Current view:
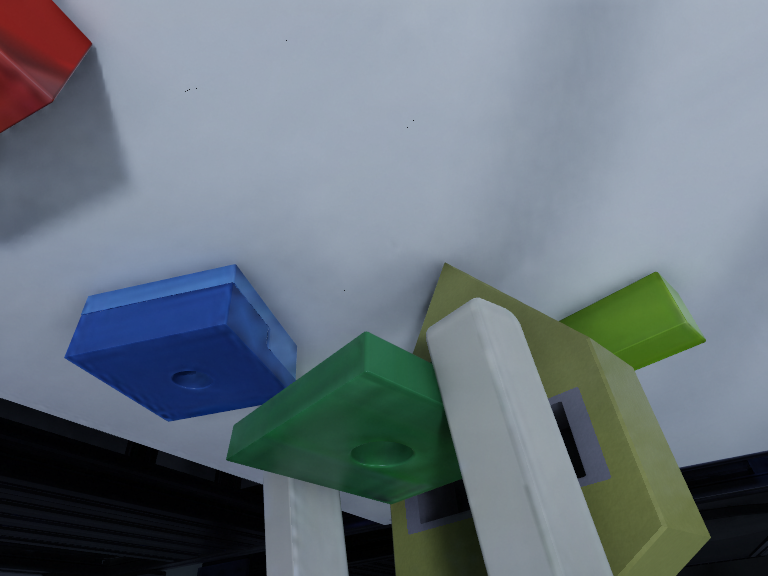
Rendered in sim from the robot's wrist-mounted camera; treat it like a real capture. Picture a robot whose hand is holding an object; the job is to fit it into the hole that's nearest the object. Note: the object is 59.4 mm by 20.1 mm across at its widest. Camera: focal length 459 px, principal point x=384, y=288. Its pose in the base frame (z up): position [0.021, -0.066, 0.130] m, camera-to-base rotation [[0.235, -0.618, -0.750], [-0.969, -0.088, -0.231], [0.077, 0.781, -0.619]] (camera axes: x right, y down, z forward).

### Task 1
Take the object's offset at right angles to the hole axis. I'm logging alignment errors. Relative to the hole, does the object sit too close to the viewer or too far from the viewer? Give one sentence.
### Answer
It sits too far from the viewer.

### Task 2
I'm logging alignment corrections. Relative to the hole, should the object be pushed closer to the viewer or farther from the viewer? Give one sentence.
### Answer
It should be pushed closer to the viewer.

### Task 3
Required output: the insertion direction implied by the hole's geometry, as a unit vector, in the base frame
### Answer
[-0.50, -0.87, 0.00]

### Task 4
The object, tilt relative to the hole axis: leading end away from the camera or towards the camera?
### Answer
towards

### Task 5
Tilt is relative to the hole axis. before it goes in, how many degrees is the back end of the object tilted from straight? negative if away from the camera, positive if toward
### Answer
-4°

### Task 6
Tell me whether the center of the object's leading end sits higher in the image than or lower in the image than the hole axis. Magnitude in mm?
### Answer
3 mm higher

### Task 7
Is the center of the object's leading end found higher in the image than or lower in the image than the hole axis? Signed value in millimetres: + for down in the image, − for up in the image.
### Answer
-3

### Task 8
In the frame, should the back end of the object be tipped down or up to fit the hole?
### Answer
down

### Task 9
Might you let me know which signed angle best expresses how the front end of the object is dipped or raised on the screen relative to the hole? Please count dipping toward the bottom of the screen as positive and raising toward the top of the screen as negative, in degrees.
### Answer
+3°

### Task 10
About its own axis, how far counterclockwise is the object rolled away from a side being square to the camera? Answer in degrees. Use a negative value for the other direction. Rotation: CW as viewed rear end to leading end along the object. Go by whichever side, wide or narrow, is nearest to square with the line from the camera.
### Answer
+33

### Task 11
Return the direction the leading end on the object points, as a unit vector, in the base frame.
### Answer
[-0.46, -0.88, 0.09]

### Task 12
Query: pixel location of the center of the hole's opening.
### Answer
x=486, y=466

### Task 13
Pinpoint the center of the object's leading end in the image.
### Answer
x=454, y=447

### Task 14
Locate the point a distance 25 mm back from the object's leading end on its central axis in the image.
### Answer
x=394, y=424

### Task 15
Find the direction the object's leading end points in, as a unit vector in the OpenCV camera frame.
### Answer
[0.75, 0.43, 0.50]

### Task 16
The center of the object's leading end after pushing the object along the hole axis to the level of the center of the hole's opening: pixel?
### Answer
x=478, y=454
